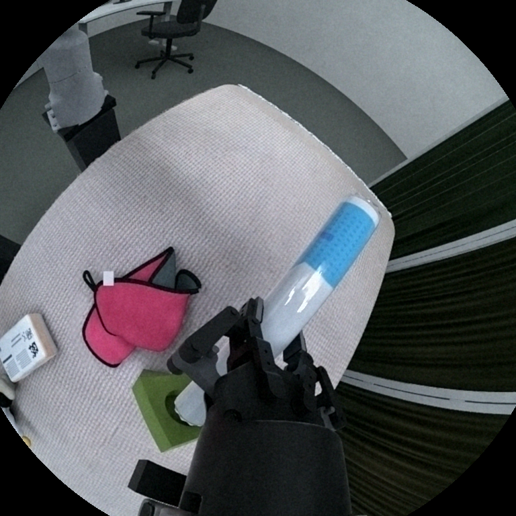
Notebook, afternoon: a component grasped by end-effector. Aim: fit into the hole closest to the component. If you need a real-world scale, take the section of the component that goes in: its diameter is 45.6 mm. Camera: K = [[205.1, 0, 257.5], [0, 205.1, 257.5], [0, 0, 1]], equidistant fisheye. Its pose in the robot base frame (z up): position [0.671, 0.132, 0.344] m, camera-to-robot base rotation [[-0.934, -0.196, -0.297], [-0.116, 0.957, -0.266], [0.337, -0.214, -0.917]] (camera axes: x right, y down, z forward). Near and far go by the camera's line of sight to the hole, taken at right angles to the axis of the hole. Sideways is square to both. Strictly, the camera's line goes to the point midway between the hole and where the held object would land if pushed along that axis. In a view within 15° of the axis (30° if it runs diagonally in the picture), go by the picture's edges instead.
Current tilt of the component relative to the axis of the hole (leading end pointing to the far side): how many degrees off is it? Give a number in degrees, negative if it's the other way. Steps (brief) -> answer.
If it were straight, the component would be seen about 38° from end-on
It's seen about 46° from end-on
Its tail end leans 46 - 38 = 8° to the far side, so its leading end points to the near side
So: -8
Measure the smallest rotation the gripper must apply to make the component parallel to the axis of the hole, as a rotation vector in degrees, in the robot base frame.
[-7, 4, 1]
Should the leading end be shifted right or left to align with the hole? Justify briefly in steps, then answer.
Leading end at (190, 410), hole at (184, 407)
Gap along the axis ≈ 5.0 mm
Pushed straight in, it lands at (189, 412)
Its miss has a component of 6.7 px right
Scale that way ≈ 0.84 px/mm
Offset = 6.7 / 0.84 = 8.0 mm
So: left
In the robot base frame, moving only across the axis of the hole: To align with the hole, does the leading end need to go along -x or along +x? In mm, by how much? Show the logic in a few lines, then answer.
Move right ≈ -8.0 mm, along [-0.72, 0.59, 0.37]
Move to the far side ≈ 0.7 mm, along [-0.58, -0.21, -0.79]
x: -8.0 × -0.72 + 0.7 × -0.58 = 5.4 mm
So: +x, 5.4 mm
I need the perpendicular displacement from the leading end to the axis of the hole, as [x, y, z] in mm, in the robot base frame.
[5.3, -4.9, -3.5]
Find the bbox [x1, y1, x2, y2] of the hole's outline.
[164, 389, 203, 426]
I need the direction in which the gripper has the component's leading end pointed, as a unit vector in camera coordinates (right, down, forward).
[-0.63, 0.78, -0.01]
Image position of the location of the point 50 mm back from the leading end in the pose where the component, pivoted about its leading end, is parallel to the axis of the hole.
(212, 392)
